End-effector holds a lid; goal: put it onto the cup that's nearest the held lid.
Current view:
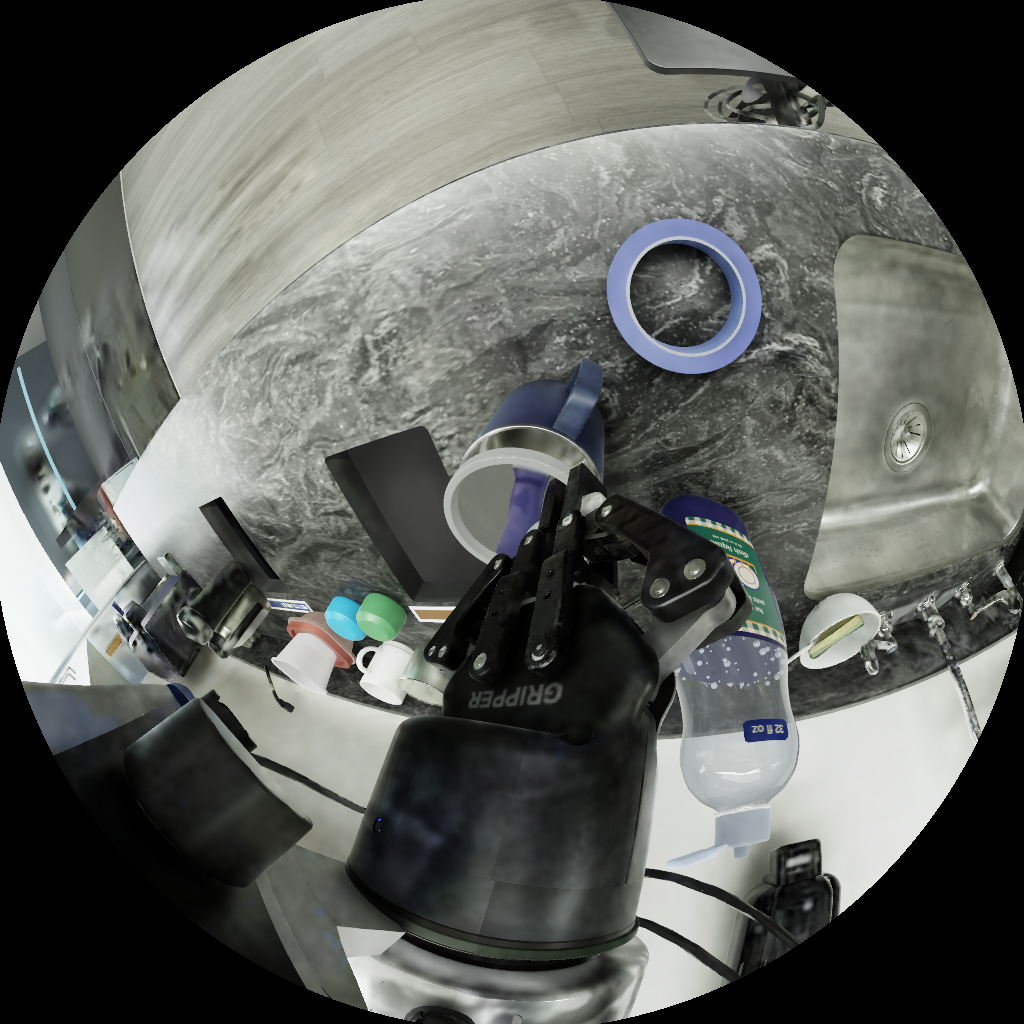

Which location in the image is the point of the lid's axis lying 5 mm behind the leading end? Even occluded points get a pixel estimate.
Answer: (520, 521)
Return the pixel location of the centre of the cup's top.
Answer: (527, 494)
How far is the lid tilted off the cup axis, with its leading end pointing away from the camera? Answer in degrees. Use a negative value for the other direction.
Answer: -5
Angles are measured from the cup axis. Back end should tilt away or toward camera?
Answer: toward
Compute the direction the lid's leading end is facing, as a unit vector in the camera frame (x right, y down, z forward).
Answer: [0.25, -0.65, 0.72]
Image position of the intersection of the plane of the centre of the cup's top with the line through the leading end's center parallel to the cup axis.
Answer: (526, 503)
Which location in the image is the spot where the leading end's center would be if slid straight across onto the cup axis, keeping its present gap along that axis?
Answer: (523, 506)
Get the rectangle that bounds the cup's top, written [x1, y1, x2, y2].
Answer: [457, 425, 603, 550]
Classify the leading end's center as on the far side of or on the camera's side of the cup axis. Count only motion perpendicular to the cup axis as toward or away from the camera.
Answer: Far side
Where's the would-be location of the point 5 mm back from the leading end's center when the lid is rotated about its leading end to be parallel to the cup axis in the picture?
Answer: (520, 520)
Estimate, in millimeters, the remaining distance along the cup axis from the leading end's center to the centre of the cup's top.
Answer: 12.4 mm
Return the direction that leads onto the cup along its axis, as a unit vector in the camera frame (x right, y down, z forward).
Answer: [0.23, -0.59, 0.78]
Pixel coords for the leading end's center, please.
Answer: (522, 515)
